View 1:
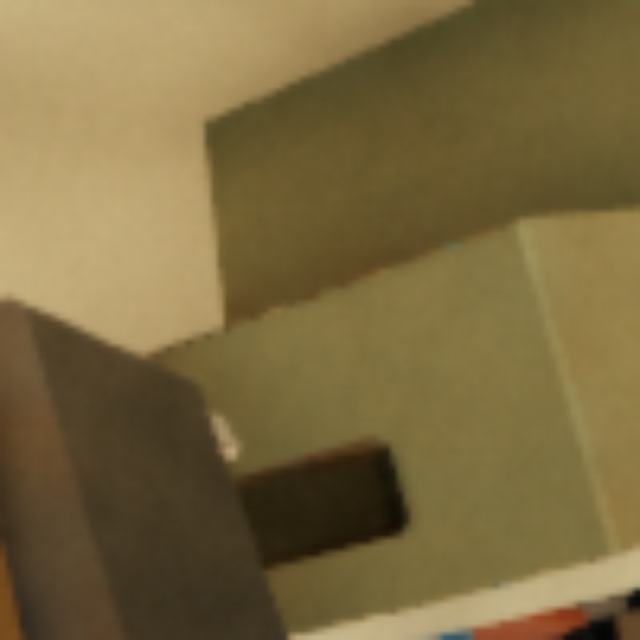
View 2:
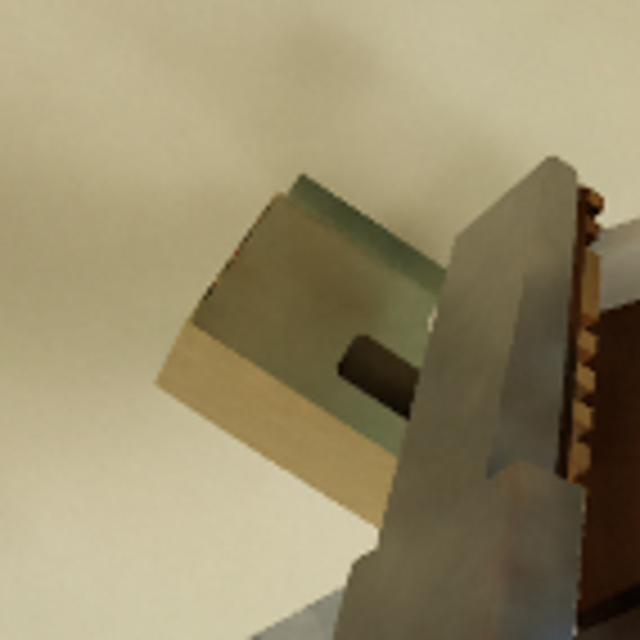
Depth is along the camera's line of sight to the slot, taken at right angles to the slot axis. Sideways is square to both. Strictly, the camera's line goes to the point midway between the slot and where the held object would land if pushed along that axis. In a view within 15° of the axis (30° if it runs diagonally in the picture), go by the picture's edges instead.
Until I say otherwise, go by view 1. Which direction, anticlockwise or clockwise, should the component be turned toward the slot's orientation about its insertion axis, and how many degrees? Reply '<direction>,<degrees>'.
clockwise,18
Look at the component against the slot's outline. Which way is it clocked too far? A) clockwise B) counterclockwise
B
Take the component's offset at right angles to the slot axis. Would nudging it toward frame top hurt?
Yes
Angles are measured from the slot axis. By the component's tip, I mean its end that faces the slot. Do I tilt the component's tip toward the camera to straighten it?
Yes.
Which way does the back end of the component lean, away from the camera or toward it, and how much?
Toward the camera, 11 degrees.
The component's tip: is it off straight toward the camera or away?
Away, by 11°.
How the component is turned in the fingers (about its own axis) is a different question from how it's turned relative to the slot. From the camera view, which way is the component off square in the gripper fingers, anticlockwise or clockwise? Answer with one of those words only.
anticlockwise
